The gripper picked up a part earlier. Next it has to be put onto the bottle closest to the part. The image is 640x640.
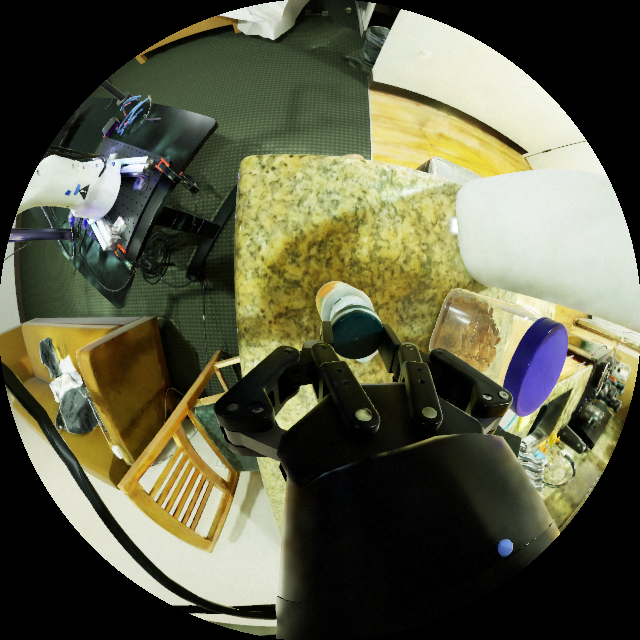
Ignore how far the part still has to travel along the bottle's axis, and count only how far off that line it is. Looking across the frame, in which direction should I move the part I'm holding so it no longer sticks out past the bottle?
To the right.
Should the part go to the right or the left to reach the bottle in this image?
The right
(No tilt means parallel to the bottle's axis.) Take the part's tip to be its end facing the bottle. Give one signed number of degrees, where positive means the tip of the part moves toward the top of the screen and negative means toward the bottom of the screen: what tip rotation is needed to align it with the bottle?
-15
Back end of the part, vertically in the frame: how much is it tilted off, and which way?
15°, down
